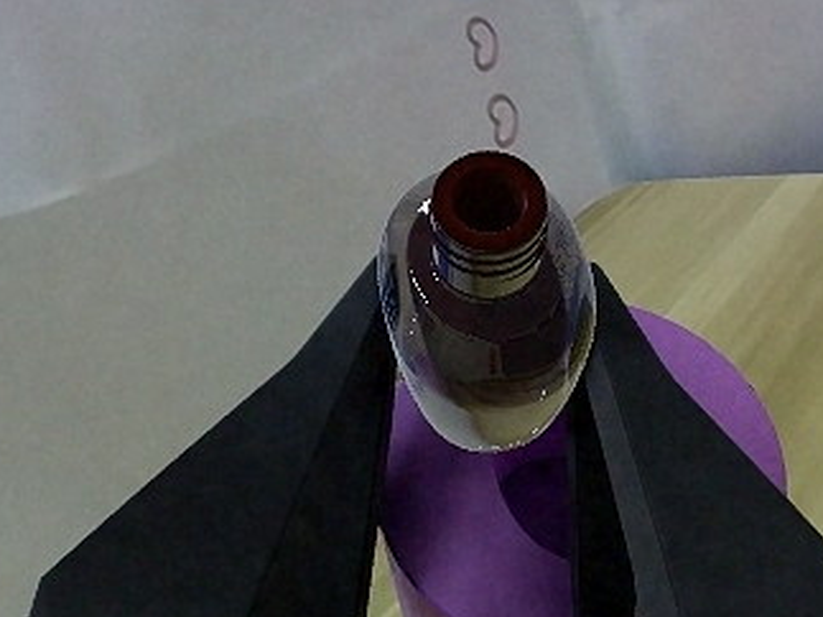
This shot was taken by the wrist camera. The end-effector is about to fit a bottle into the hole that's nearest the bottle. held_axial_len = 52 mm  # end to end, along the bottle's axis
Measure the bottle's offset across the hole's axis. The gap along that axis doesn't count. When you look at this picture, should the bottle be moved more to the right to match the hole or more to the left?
right
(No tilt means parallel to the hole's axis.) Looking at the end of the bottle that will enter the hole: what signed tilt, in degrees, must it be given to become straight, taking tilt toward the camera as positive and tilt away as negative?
18°
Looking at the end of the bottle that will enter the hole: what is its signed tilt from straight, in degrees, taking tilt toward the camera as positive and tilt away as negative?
-18°
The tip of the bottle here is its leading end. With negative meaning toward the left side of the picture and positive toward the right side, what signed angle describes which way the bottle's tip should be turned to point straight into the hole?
+3°
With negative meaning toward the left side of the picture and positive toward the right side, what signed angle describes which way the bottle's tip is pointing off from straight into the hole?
-3°
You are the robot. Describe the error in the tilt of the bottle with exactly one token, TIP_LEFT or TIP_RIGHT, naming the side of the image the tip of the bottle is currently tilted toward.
TIP_LEFT
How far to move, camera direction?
13 mm toward the camera.
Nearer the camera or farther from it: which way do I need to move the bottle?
Nearer the camera.
